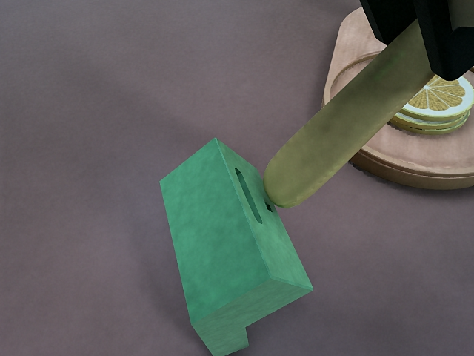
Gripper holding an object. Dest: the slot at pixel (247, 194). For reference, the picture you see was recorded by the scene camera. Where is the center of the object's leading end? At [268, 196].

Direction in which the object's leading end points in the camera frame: [-0.63, 0.67, 0.39]
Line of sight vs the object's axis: 68 degrees
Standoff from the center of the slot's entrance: 2.2 mm
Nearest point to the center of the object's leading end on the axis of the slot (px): [252, 190]
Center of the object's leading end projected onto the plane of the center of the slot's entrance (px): [263, 199]
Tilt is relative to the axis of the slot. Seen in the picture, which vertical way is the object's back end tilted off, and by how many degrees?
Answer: Up, 9°
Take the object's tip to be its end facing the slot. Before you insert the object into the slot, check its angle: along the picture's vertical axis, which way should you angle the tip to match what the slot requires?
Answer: Up
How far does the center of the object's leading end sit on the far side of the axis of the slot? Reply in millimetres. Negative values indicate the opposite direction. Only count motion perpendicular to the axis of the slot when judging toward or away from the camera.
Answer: 13.7
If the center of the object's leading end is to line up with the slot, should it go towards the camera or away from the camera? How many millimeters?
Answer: Towards, 13.7 mm
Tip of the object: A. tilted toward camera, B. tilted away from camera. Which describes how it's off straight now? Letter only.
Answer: B
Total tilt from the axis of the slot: 11 degrees
